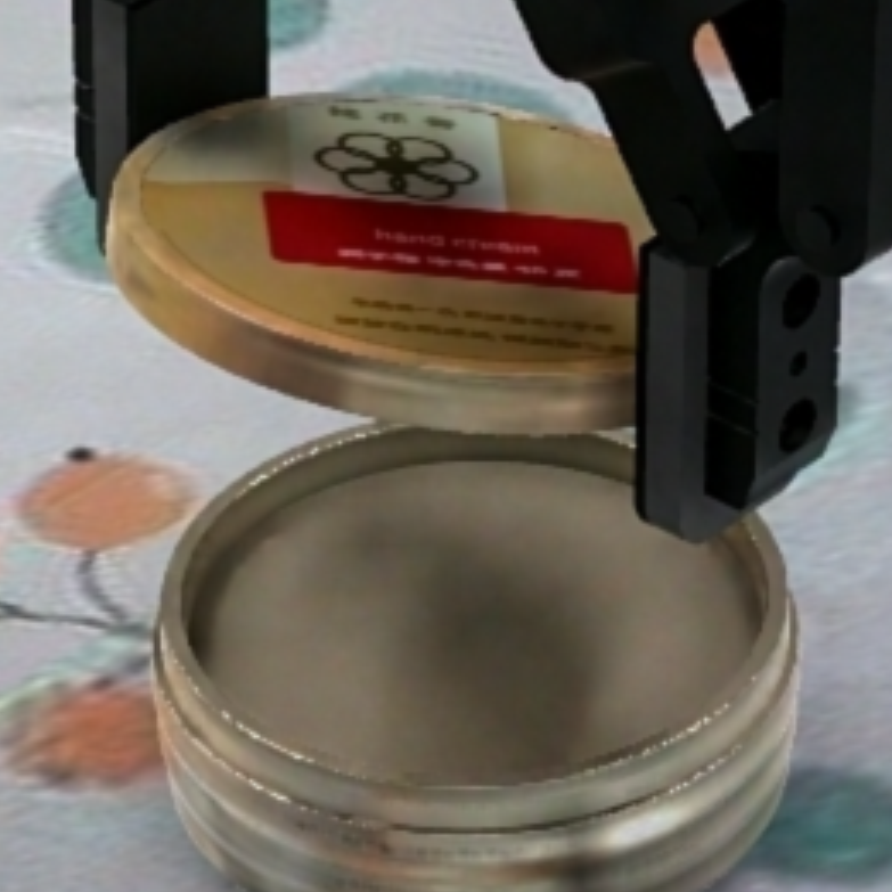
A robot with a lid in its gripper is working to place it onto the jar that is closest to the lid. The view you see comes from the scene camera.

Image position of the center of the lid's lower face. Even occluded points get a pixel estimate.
(437, 287)
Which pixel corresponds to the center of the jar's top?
(473, 592)
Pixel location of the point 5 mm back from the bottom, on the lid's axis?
(444, 246)
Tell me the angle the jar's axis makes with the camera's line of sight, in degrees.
53 deg
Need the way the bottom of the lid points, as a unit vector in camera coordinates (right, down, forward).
[-0.13, 0.89, 0.44]
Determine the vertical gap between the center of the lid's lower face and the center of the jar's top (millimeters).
41.9 mm
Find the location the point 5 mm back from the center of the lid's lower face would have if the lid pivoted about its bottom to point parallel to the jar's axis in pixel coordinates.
(436, 250)
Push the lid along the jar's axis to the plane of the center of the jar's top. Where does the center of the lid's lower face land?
(447, 588)
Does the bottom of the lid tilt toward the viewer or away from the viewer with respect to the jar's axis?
toward
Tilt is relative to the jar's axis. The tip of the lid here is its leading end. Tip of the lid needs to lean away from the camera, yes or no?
Yes
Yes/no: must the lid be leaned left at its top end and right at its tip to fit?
yes
